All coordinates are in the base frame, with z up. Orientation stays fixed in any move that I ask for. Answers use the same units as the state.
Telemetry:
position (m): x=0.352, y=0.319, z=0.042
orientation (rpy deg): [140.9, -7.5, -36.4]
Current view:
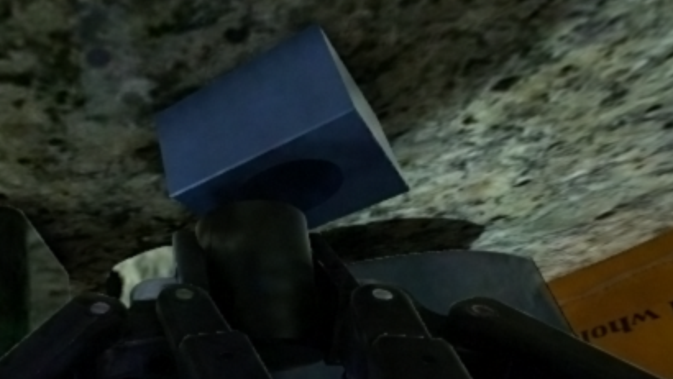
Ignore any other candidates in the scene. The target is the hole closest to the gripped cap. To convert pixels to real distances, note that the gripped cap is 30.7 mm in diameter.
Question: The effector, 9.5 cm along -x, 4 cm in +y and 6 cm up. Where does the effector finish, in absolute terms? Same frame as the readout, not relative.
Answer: x=0.257, y=0.359, z=0.102
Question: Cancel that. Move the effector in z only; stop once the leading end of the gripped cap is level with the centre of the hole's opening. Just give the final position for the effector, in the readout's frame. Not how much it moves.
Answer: x=0.352, y=0.319, z=0.034
